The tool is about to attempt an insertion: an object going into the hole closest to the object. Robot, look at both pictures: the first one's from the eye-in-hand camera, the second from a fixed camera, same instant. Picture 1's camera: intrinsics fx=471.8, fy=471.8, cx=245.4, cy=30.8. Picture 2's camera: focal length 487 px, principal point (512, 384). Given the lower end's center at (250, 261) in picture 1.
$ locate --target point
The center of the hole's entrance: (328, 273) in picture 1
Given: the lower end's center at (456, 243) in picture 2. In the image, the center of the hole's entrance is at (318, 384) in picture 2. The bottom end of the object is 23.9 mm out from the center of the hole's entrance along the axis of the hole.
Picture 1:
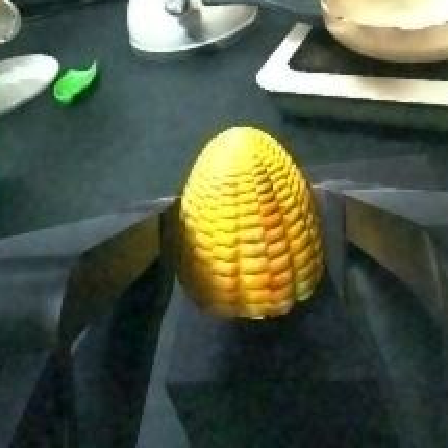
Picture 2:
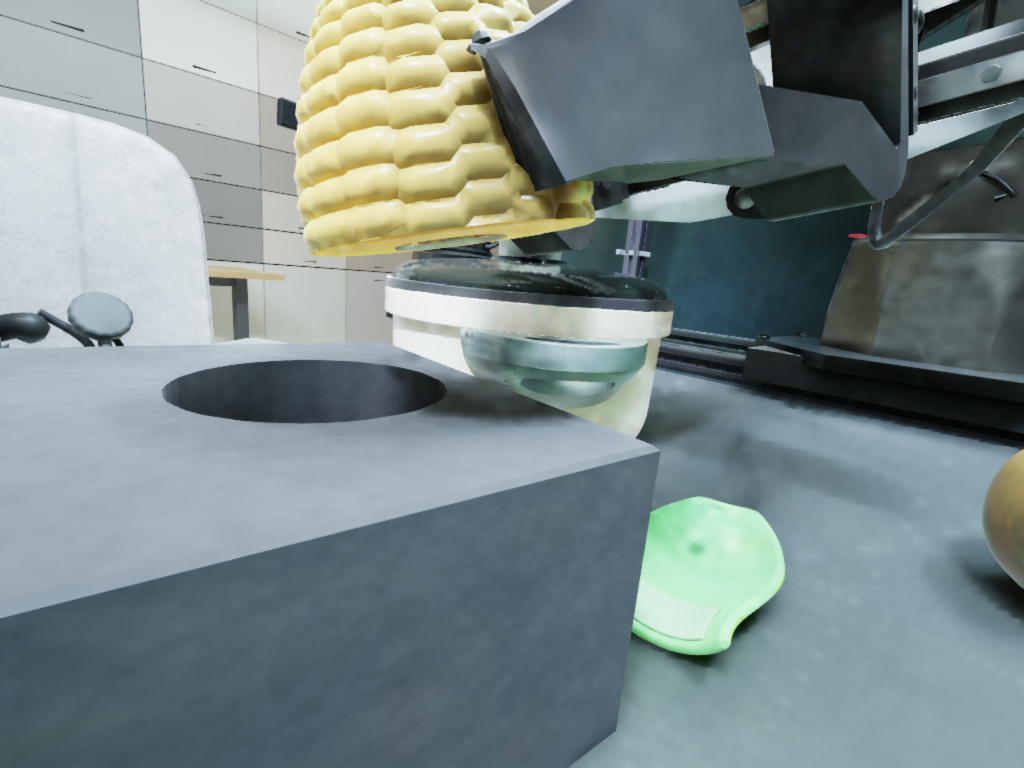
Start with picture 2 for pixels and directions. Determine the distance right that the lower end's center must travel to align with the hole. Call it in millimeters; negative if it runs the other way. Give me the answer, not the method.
-19.8
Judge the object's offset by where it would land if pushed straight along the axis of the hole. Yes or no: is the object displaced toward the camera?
Yes
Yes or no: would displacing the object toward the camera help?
No
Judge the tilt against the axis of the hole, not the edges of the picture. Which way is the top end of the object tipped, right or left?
It's tipped left.
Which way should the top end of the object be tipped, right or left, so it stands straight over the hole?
It should be tipped right.
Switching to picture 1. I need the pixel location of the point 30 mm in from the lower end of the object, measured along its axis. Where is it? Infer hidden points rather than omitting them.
(242, 160)
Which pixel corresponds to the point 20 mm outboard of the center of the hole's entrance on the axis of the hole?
(319, 226)
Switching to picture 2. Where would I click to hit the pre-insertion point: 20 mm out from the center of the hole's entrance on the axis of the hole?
(318, 259)
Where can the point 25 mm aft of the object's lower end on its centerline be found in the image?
(427, 44)
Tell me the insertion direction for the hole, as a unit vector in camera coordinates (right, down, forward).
[-0.08, 0.97, 0.22]
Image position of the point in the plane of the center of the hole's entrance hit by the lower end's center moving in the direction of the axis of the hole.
(446, 405)
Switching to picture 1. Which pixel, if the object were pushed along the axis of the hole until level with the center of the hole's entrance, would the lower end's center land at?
(266, 319)
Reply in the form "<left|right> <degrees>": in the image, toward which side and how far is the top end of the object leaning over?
right 8
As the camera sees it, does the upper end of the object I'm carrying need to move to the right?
No
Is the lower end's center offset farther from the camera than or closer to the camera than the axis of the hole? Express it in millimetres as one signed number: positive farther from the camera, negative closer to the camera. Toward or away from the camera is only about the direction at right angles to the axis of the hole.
-9.7
